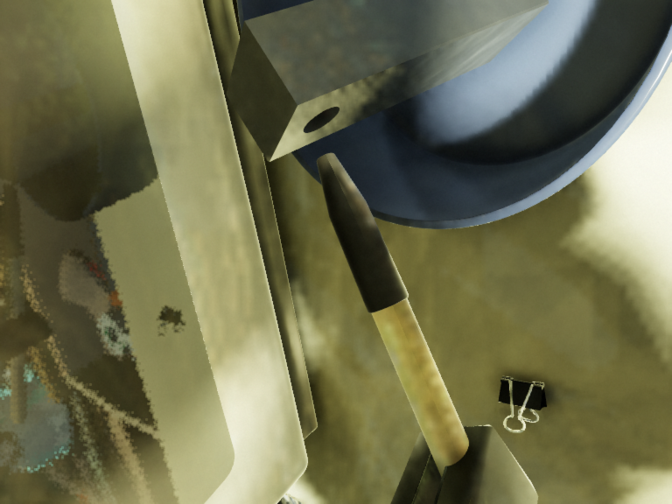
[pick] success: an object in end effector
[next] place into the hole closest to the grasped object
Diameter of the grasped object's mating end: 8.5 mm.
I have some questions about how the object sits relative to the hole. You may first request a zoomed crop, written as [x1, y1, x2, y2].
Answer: [190, 40, 460, 310]
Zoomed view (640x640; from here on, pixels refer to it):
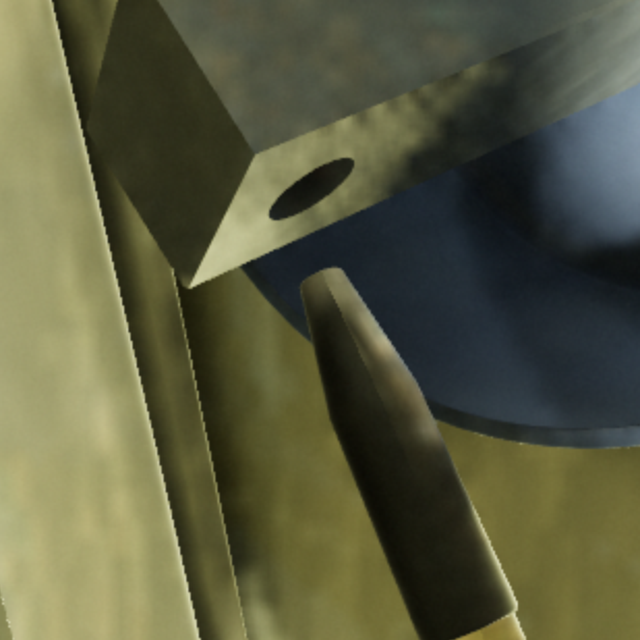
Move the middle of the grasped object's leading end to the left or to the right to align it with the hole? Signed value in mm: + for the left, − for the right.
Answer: -4
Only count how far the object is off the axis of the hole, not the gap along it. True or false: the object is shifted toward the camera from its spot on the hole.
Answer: True
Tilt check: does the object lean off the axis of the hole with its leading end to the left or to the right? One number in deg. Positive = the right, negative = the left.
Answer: 9
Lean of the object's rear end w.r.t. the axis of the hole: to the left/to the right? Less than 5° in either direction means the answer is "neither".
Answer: Left
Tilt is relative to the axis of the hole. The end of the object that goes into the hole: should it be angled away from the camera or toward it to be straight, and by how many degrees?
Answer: Toward the camera, 2°
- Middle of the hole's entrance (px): (311, 189)
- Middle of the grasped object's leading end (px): (319, 276)
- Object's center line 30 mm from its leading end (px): (453, 587)
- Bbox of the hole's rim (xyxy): [268, 157, 354, 220]
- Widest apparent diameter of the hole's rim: 101 px
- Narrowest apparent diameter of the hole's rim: 30 px
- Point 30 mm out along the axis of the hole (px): (489, 471)
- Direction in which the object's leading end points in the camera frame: [-0.39, -0.92, 0.07]
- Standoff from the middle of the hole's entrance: 7 mm
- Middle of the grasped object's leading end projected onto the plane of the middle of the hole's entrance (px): (276, 208)
